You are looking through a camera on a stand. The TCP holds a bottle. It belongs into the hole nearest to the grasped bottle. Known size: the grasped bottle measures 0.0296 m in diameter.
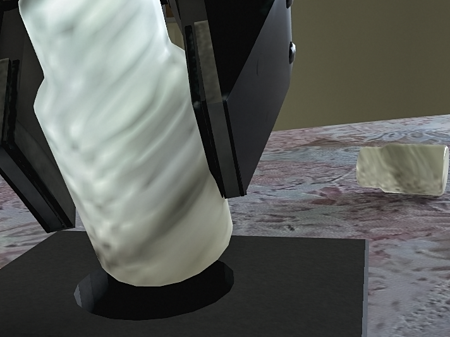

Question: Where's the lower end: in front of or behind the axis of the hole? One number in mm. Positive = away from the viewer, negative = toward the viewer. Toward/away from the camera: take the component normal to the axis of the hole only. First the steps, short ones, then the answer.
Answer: Lower end at [167, 244], hole at [155, 282]
Gap along the axis ≈ 8.6 mm
Pushed straight in, it lands at [171, 279]
Its miss has a component of 0.6 px away from the viewer
Scale that way ≈ 1.8 px/mm
Offset = 0.6 / 1.8 = 0.3 mm
=> 0.3
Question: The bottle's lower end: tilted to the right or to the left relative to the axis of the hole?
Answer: right
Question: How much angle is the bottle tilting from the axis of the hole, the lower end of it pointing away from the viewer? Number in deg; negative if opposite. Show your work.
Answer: If it were straight, the bottle would be seen about 70° from end-on
It's seen about 52° from end-on
Its tail end leans 70 - 52 = 18° toward the viewer, so its lower end points away from the viewer
=> 18
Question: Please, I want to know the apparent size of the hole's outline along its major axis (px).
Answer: 160
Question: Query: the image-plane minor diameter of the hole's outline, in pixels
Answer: 65
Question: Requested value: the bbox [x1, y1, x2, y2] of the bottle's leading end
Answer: [103, 203, 233, 291]
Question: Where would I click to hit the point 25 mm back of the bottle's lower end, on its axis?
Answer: [136, 145]
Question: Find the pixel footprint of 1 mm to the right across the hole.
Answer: 4.5
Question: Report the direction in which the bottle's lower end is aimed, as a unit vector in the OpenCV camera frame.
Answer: [0.17, 0.75, 0.64]
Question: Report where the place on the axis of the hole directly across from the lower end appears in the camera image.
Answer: [151, 246]
